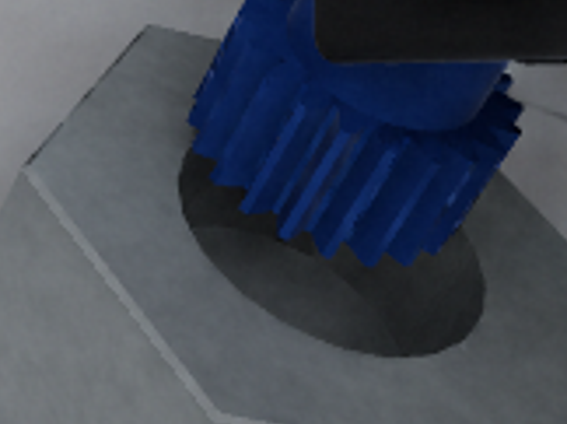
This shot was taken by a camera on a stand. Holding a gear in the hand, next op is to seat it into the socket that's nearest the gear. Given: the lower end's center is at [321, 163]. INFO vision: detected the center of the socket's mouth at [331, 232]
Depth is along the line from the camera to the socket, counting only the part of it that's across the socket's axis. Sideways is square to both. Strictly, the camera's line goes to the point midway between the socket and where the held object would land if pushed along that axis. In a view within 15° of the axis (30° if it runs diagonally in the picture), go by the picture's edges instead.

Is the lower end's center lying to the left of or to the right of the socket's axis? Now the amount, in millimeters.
left, 3.4 mm

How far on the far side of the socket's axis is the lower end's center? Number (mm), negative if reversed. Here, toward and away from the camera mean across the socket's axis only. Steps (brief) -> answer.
Lower end at [321, 163], socket at [331, 232]
Gap along the axis ≈ 4.4 mm
Pushed straight in, it lands at [297, 203]
Its miss has a component of 8.1 px to the far side
Scale that way ≈ 7.46 px/mm
Offset = 8.1 / 7.46 = 1.1 mm
=> 1.1
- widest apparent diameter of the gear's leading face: 291 px
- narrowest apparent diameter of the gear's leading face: 158 px
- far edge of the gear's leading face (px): [363, 99]
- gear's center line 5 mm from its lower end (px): [349, 116]
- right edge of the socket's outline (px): [479, 320]
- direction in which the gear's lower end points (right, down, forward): [-0.25, 0.72, 0.64]
